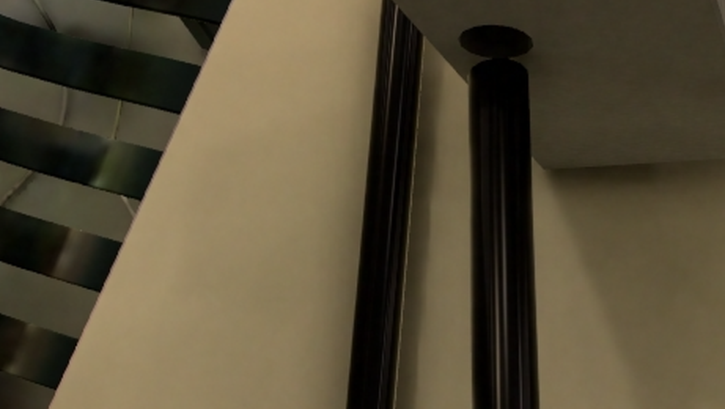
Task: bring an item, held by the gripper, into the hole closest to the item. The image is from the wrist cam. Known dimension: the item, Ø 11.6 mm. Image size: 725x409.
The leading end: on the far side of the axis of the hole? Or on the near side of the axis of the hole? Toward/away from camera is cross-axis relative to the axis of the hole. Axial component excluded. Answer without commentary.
Far side

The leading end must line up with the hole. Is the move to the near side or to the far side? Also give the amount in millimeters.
6.4 mm to the near side

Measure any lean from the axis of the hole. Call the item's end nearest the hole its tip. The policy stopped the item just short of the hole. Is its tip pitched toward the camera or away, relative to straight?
Its tip is pitched away from the camera.

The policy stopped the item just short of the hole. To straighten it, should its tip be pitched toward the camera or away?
Its tip should be pitched toward the camera.

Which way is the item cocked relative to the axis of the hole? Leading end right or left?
Left

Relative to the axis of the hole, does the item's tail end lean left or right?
Right
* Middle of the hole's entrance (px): (495, 42)
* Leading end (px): (498, 76)
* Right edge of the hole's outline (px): (533, 44)
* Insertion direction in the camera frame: [0.06, -0.99, 0.15]
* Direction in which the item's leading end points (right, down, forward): [-0.01, -0.94, 0.35]
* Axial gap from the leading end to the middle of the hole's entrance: 3.8 mm
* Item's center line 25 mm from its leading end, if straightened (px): (490, 203)
